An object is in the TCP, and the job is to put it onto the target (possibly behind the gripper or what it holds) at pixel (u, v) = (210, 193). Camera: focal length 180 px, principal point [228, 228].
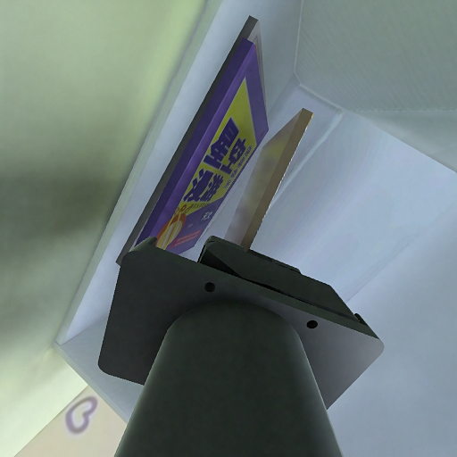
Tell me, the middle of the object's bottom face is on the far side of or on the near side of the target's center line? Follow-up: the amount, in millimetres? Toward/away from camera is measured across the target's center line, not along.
Can't tell exactly from this view: somewhere between 2.0 mm to the near side and 13.0 mm to the far side. I'd look again from closer, or from another side.
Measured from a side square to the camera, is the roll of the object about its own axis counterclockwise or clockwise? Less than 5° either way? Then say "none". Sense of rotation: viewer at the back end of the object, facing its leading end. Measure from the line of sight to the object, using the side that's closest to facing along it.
counterclockwise
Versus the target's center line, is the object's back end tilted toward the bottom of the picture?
no
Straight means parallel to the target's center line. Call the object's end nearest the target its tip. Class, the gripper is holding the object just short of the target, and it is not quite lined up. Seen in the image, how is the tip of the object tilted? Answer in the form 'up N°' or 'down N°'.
down 14°
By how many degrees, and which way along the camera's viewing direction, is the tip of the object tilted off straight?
13° toward the camera
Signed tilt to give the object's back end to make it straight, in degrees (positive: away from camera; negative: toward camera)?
-13°
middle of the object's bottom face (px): [233, 230]
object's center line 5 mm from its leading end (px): [237, 232]
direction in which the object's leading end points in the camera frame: [-0.93, -0.37, -0.08]
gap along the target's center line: 47.3 mm
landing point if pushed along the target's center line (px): [201, 206]
